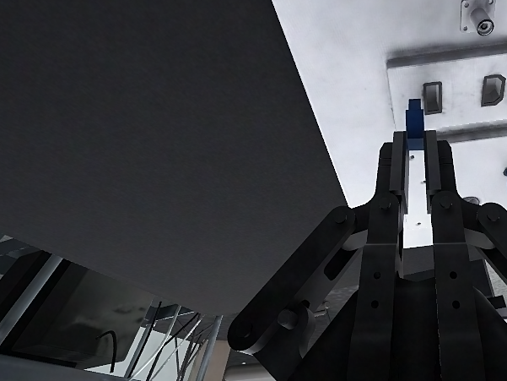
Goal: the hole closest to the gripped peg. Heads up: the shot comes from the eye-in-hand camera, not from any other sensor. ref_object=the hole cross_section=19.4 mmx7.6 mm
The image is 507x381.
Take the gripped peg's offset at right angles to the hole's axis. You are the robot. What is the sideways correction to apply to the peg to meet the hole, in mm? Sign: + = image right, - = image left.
+11.5 mm
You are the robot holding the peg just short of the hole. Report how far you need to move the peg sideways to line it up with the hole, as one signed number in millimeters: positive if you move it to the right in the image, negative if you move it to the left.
+11.5 mm
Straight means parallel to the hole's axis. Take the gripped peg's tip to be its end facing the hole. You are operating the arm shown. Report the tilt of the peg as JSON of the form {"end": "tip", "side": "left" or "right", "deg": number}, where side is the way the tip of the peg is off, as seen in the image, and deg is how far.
{"end": "tip", "side": "right", "deg": 7}
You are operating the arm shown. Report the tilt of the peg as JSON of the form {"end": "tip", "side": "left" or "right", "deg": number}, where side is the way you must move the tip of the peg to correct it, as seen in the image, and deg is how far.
{"end": "tip", "side": "left", "deg": 7}
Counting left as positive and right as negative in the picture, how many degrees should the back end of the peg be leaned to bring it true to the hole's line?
-7°
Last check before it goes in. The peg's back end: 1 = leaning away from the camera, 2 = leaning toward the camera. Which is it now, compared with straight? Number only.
1
